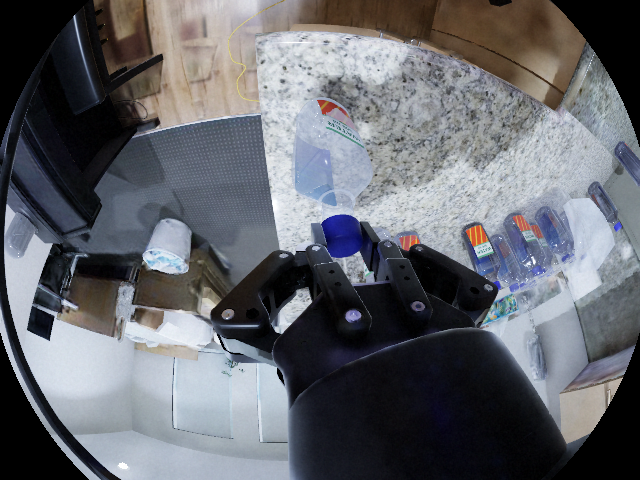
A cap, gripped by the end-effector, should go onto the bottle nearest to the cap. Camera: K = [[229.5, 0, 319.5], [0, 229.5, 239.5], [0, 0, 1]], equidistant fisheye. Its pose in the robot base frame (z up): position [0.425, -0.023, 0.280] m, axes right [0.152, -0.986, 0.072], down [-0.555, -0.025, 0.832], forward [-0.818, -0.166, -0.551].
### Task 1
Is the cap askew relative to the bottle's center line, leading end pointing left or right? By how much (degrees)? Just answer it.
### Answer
left, 1°

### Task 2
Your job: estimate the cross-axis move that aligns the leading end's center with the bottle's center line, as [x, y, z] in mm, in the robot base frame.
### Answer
[1.9, 0.4, 0.0]

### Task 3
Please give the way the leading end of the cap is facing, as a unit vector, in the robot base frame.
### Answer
[-0.07, 0.00, -1.00]

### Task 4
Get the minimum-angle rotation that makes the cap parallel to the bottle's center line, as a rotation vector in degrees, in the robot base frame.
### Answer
[0, -4, 0]

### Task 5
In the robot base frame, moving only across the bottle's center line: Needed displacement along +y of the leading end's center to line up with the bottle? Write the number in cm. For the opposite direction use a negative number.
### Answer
+0.04

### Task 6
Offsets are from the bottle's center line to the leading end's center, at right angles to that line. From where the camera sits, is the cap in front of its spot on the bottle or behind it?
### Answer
behind

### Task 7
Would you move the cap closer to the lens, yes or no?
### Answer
Yes

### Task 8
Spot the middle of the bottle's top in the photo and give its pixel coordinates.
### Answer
x=338, y=217

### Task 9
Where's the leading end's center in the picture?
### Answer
x=339, y=228

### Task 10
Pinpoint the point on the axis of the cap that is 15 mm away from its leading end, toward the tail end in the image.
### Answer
x=342, y=244

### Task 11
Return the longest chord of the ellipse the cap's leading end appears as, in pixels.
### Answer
41 px

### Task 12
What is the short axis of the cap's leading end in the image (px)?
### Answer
26 px

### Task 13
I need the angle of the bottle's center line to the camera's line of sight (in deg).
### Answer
52°

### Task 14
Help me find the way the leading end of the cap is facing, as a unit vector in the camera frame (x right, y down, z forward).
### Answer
[-0.08, -0.79, 0.60]

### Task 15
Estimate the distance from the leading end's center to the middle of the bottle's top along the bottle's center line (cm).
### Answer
0.82 cm

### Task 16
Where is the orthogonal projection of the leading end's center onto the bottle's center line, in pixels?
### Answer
x=339, y=226

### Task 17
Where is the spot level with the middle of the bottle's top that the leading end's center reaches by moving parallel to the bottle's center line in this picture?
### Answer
x=338, y=219

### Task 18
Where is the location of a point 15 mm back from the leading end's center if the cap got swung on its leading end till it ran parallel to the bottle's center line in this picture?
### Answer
x=341, y=244
